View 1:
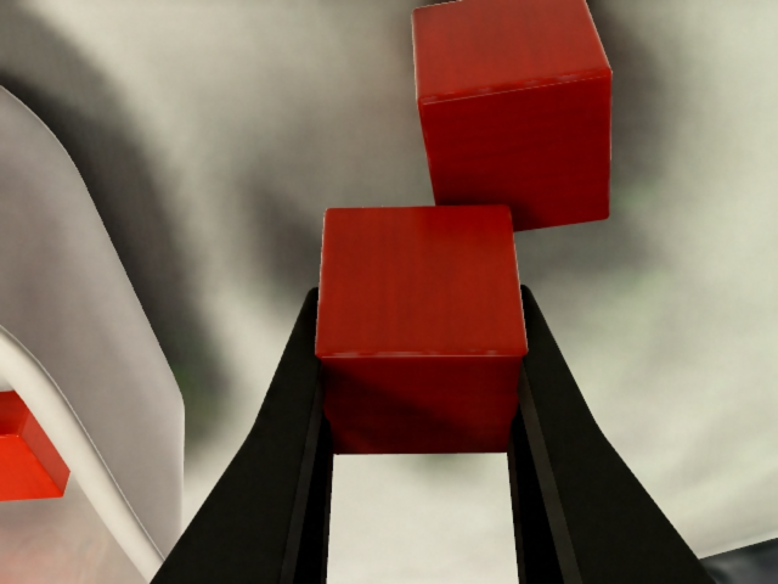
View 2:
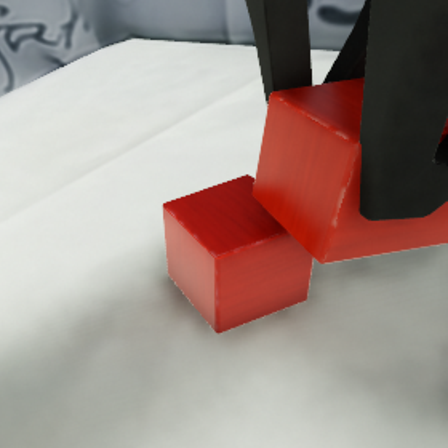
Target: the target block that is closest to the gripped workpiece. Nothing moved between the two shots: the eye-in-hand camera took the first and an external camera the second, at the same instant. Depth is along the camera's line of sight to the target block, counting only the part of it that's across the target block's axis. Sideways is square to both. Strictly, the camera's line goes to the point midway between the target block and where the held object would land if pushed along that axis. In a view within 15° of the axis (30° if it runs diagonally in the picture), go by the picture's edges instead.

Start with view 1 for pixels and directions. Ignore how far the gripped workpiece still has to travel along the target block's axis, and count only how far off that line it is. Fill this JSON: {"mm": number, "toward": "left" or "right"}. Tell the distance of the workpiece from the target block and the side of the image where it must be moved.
{"mm": 20.0, "toward": "right"}
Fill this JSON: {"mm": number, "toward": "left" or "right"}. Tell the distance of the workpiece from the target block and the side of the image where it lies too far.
{"mm": 20.0, "toward": "left"}
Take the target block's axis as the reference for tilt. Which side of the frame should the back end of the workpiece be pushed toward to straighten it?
Right
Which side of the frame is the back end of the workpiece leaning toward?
Left
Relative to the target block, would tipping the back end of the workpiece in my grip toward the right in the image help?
Yes
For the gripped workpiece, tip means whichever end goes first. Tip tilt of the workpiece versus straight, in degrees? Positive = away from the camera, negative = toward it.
-6°
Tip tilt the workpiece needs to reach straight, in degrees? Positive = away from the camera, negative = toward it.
+6°
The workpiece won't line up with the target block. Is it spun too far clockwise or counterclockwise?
It's spun 9° too far clockwise.
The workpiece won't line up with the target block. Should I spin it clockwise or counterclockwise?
Spin it 9° counterclockwise.
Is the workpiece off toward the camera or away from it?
away
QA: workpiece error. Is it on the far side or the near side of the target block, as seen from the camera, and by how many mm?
Far side, 16.8 mm
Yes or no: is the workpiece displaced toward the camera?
No
